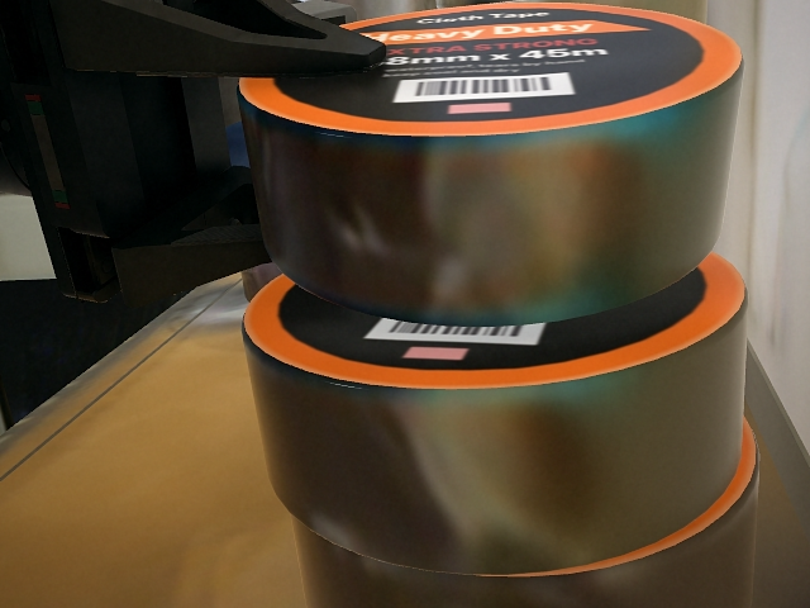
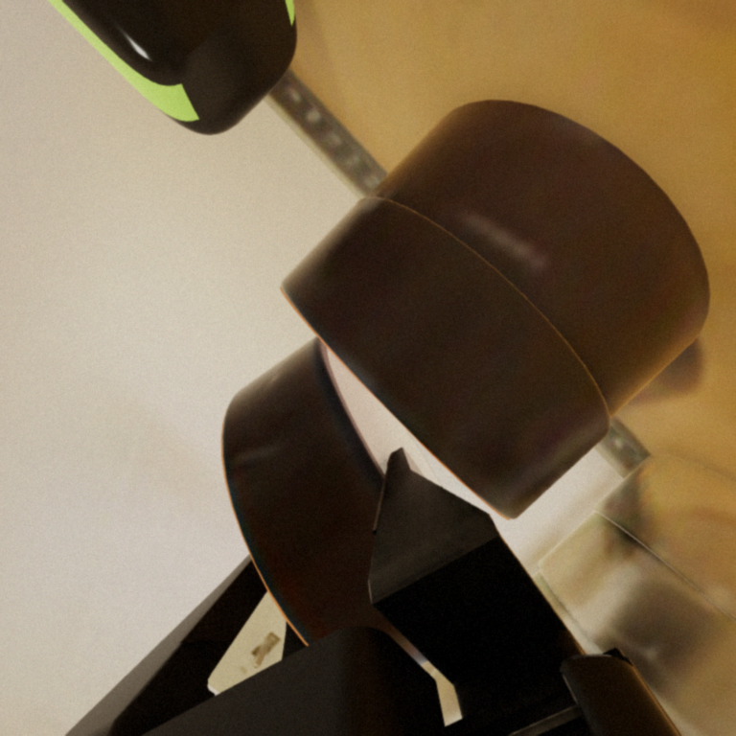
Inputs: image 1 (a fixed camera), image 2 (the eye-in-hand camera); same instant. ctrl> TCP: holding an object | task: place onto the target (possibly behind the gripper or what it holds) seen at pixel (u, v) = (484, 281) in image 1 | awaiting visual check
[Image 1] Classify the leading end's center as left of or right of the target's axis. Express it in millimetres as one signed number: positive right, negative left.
1.4
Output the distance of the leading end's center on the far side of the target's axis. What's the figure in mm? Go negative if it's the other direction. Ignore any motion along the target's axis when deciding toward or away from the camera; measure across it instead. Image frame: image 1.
23.8
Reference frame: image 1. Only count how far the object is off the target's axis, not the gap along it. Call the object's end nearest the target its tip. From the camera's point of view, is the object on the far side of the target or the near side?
The far side
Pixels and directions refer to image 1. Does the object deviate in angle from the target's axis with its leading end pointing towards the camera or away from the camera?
Away
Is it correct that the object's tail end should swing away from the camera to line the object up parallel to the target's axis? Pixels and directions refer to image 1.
Yes
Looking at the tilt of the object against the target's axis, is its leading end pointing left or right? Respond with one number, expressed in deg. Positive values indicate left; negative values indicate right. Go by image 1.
2
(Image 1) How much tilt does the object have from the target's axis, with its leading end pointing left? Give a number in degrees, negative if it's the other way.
2
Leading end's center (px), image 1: (484, 208)
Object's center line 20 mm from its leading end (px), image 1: (482, 143)
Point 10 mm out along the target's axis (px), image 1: (482, 246)
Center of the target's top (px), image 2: (392, 394)
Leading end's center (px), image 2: (406, 454)
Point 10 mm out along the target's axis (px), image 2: (376, 409)
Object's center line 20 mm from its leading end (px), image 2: (369, 477)
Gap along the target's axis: 14.9 mm
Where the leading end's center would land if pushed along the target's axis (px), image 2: (429, 431)
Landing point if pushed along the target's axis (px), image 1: (488, 256)
